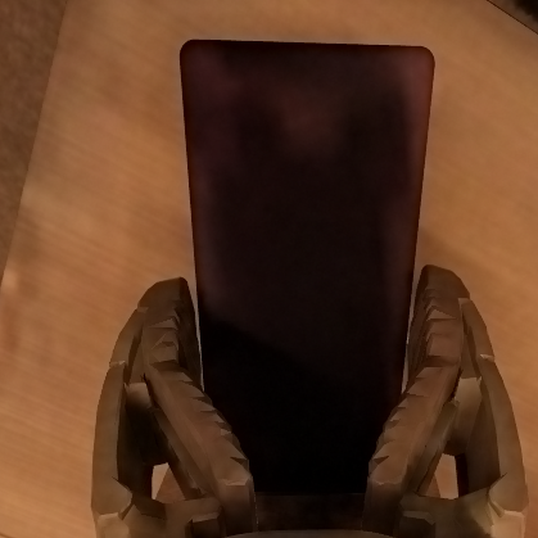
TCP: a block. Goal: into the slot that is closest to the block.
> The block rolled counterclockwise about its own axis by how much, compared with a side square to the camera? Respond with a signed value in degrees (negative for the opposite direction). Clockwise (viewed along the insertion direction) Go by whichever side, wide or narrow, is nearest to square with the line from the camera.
0

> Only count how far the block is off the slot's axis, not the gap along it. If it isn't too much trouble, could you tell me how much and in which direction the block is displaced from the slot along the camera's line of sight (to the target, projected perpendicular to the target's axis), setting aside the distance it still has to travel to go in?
4.8 mm toward the camera

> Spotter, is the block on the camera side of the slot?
Yes

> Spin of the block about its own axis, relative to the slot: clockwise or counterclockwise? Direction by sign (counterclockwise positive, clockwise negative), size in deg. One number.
1

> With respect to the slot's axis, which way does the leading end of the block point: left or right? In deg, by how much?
Left, 3°

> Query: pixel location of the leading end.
[301, 480]

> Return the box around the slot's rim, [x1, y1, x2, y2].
[218, 461, 399, 496]

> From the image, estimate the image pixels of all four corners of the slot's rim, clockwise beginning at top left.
[227, 464], [394, 461], [399, 494], [218, 496]

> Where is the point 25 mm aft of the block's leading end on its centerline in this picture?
[302, 417]

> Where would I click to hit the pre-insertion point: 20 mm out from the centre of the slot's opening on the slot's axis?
[307, 429]

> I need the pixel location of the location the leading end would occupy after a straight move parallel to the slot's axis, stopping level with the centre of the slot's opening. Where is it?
[302, 485]

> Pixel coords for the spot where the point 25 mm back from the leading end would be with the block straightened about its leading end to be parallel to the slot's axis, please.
[298, 417]
